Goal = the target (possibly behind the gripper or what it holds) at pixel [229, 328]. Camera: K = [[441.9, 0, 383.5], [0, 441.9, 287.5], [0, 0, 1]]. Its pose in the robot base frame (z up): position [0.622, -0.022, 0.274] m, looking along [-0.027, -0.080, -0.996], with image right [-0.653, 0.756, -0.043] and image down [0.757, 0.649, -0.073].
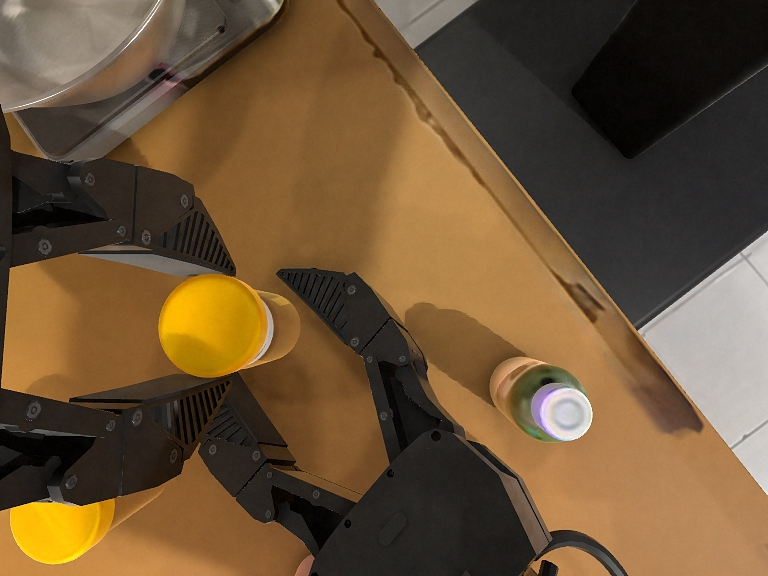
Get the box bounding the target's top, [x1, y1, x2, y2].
[190, 288, 268, 368]

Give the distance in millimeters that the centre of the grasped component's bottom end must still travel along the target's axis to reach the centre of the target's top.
13 mm

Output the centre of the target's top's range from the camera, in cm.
22.8 cm

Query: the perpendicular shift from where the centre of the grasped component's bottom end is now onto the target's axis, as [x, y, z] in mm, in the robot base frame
[1.7, 0.8, 0.0]

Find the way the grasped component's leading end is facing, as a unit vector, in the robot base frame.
[0.04, -0.02, -1.00]

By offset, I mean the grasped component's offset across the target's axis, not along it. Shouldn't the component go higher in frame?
No

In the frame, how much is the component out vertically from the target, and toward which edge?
2 mm, toward the top edge

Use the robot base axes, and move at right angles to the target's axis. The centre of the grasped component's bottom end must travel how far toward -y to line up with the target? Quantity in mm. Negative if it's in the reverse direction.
-1

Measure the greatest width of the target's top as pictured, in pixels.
82

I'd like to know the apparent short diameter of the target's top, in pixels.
78

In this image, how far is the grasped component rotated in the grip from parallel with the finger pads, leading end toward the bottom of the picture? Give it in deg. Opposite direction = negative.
1

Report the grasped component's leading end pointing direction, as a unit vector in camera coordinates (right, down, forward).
[0.01, 0.09, 1.00]

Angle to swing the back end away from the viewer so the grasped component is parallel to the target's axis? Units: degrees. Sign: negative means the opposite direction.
2

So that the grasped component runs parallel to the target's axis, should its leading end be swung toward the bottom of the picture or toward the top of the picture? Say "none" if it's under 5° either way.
none

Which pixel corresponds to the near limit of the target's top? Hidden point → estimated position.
[269, 327]

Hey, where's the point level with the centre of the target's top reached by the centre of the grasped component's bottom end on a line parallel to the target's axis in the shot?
[230, 324]

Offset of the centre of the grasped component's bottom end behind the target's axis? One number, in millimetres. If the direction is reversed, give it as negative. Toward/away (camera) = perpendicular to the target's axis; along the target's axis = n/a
-1

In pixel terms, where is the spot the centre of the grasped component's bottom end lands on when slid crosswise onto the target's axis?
[218, 329]

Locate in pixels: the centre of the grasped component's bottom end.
[219, 325]
